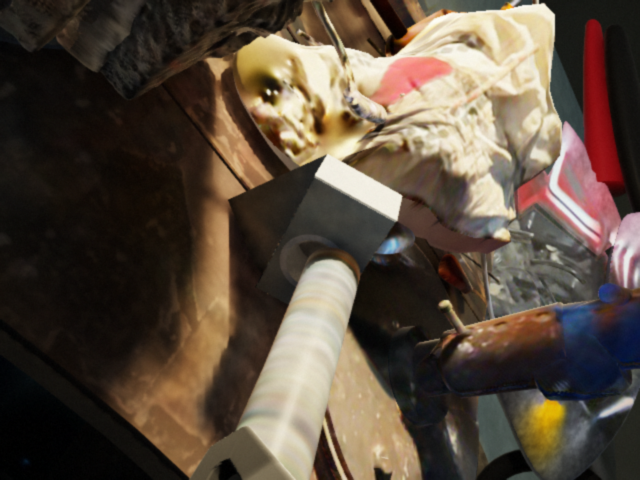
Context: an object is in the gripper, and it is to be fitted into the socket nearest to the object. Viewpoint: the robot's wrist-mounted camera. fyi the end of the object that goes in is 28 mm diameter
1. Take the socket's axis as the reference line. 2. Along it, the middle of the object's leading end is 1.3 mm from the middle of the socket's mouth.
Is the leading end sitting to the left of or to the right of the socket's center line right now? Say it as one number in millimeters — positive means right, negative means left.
10.5
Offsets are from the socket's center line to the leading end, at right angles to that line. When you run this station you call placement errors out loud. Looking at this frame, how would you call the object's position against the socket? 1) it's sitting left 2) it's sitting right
2
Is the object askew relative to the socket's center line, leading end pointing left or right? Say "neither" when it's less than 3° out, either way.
neither
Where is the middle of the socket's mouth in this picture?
(312, 265)
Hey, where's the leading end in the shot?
(332, 270)
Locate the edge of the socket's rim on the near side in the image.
(321, 242)
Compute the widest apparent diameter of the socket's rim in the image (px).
56 px
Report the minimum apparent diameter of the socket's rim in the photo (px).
47 px
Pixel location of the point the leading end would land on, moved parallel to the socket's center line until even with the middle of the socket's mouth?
(333, 269)
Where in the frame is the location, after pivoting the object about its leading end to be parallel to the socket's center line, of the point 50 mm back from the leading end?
(310, 332)
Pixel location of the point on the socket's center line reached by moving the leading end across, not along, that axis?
(312, 266)
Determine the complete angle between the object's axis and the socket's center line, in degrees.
1°
